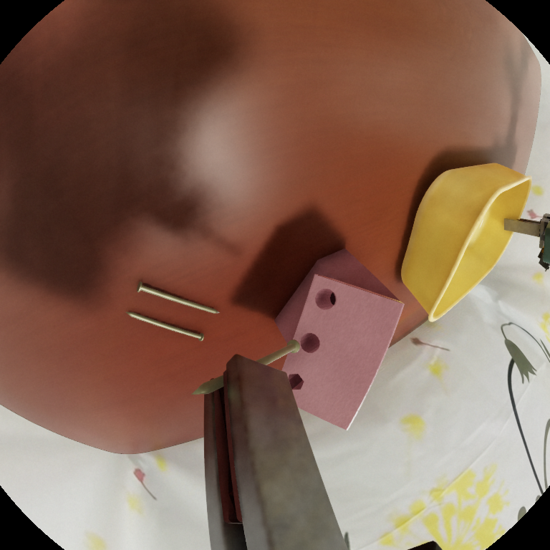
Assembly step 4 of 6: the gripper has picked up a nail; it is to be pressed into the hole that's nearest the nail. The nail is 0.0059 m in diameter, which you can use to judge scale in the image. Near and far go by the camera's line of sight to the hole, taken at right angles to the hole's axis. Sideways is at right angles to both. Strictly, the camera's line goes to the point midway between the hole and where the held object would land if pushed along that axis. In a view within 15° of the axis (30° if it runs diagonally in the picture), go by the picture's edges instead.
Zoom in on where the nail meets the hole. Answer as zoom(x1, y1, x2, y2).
zoom(230, 300, 330, 400)
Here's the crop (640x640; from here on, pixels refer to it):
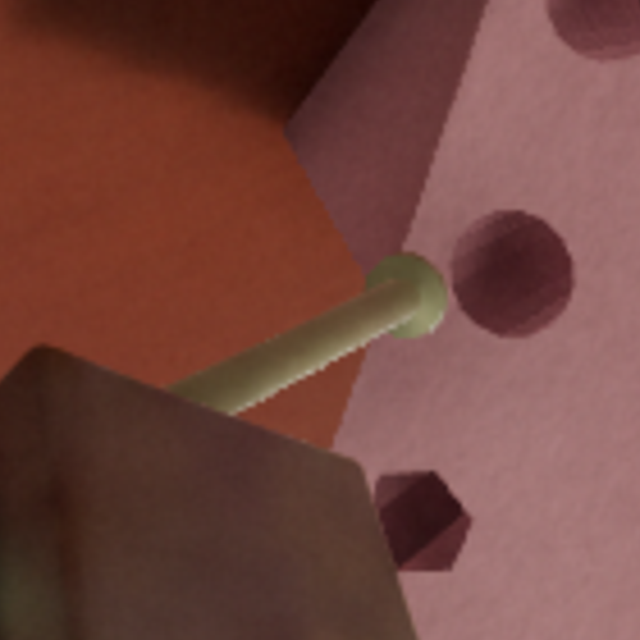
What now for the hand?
Shift the nail 2 mm down in the image and 2 mm closer to the camera. Then push it straight in.
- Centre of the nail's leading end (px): (408, 294)
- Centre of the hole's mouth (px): (511, 274)
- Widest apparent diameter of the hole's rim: 131 px
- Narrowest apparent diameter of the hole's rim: 122 px
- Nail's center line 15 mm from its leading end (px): (310, 345)
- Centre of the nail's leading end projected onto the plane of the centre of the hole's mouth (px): (476, 260)
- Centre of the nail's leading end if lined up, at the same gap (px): (446, 310)
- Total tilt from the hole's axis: 1°
